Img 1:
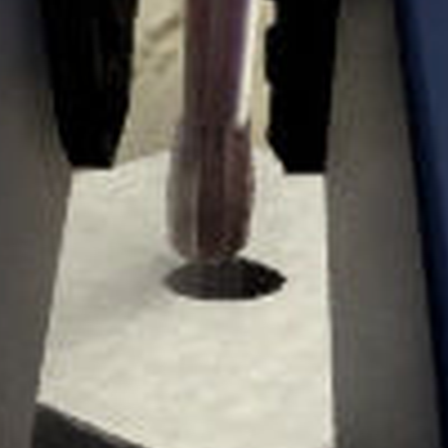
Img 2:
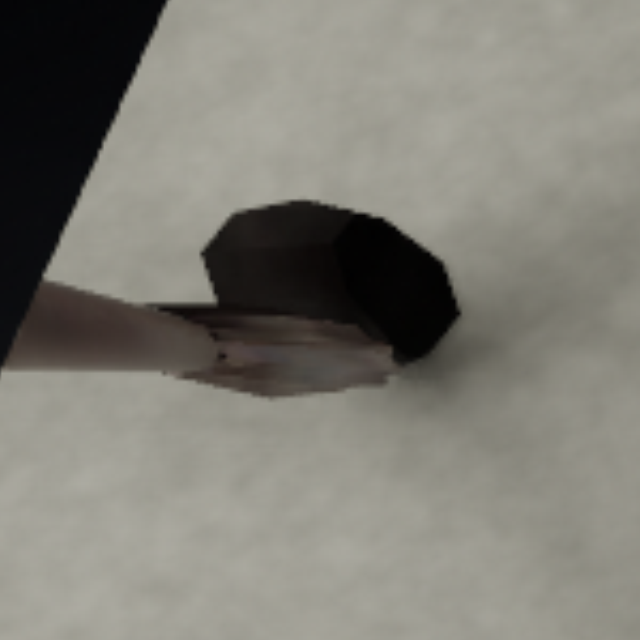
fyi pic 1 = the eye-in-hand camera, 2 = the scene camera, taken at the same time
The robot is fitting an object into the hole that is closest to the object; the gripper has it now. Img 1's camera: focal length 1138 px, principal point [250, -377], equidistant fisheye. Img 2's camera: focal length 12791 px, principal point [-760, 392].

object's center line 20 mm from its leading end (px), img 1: [209, 89]
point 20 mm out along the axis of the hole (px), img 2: [119, 310]
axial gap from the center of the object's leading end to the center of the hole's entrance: 1.0 mm
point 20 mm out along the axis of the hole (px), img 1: [226, 104]
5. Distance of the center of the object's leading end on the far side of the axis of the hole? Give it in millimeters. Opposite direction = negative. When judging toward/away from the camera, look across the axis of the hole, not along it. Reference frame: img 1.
2.1
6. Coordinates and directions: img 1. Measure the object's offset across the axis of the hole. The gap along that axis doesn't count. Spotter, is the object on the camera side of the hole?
No
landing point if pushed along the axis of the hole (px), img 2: [350, 351]
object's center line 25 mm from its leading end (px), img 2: [81, 345]
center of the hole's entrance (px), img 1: [224, 278]
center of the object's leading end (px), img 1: [208, 257]
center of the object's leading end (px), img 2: [340, 352]
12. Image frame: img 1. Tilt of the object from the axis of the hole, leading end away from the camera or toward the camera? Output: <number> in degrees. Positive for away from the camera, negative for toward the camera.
3
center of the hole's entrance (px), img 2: [328, 293]
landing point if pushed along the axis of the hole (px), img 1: [208, 265]
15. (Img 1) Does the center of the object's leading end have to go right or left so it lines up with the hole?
right
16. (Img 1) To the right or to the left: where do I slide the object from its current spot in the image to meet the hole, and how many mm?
To the right, 1.5 mm
